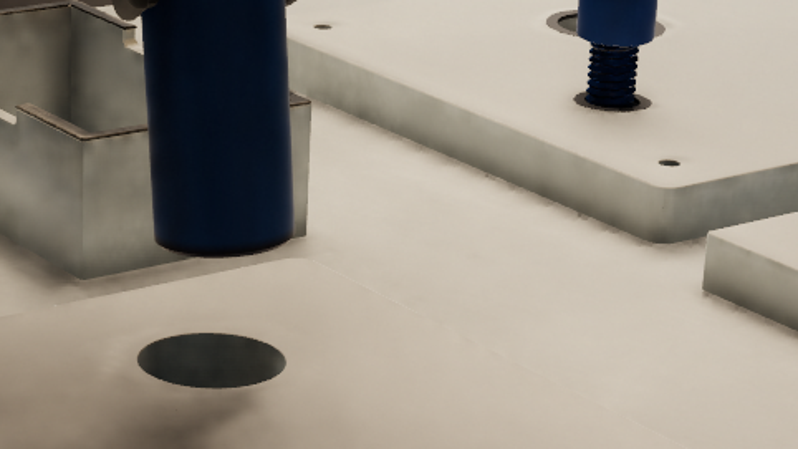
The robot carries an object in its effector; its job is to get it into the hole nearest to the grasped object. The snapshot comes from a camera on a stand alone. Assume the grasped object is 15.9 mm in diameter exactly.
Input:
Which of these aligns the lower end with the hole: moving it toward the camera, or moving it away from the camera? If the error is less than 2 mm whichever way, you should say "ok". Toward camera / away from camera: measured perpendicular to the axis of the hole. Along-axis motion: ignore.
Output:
Away

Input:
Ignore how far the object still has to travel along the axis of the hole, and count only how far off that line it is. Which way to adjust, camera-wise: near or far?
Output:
Far.

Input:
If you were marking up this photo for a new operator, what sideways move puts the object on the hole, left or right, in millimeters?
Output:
Left, 1.1 mm

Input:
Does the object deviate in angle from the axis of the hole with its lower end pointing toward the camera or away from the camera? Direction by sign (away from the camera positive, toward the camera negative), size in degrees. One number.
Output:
-3

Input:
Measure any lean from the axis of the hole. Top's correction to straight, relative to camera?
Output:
3° toward the camera.

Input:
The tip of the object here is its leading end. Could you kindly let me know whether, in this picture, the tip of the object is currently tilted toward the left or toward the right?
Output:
The tip is tilted toward the right.

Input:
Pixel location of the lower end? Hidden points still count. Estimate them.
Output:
x=225, y=239

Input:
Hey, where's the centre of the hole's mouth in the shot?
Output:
x=211, y=359

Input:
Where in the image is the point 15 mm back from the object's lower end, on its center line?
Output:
x=218, y=109

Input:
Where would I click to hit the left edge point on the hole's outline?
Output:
x=137, y=357

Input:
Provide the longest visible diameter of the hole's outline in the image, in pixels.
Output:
148 px

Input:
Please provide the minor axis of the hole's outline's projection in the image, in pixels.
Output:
55 px

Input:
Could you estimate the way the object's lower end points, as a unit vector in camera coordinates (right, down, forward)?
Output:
[0.03, 0.95, 0.32]

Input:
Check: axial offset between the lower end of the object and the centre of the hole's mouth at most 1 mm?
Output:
No

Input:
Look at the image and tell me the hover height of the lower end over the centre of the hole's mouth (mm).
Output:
16.6 mm

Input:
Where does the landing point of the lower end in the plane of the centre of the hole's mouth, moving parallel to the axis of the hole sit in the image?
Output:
x=221, y=376

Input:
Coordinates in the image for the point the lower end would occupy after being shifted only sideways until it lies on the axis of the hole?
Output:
x=215, y=224
